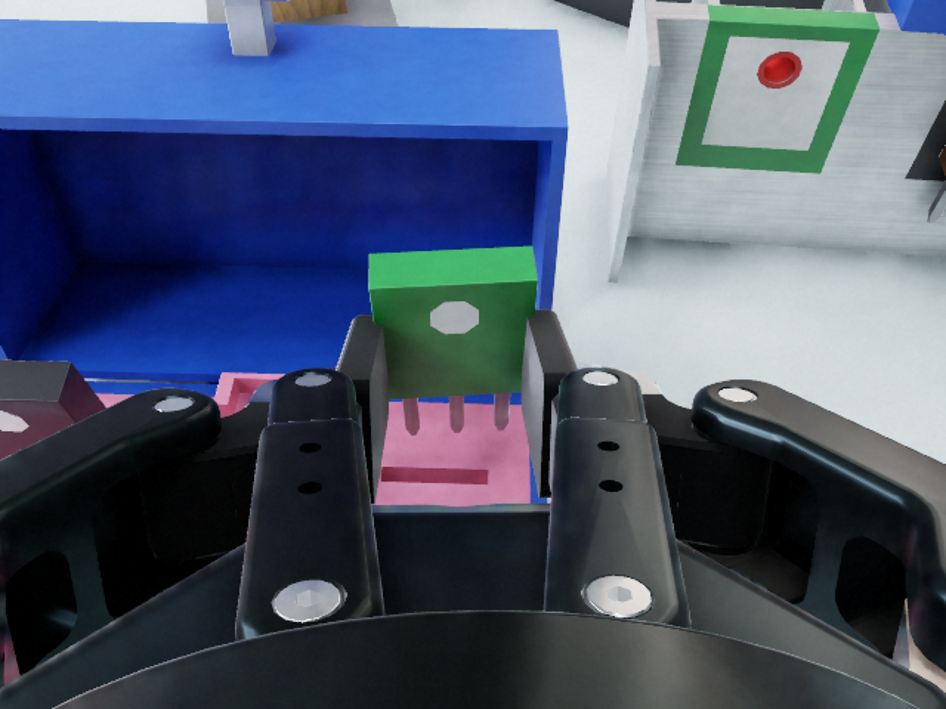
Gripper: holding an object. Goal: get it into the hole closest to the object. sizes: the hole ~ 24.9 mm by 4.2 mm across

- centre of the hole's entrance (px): x=435, y=475
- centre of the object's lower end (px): x=457, y=431
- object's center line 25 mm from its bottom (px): x=455, y=364
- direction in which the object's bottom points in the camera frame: [0.00, 0.62, 0.78]
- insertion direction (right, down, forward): [0.00, 0.62, 0.79]
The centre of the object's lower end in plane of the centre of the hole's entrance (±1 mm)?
no
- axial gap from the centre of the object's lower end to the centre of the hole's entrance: 8.0 mm
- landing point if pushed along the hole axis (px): x=457, y=449
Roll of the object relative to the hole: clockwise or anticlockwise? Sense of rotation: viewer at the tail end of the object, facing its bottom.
anticlockwise
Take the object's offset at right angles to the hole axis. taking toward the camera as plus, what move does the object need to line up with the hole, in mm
+6.7 mm
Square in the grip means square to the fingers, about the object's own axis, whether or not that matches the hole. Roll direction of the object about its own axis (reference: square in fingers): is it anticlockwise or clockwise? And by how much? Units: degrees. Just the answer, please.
anticlockwise, 3°
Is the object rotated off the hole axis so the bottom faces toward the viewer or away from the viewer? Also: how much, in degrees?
0°
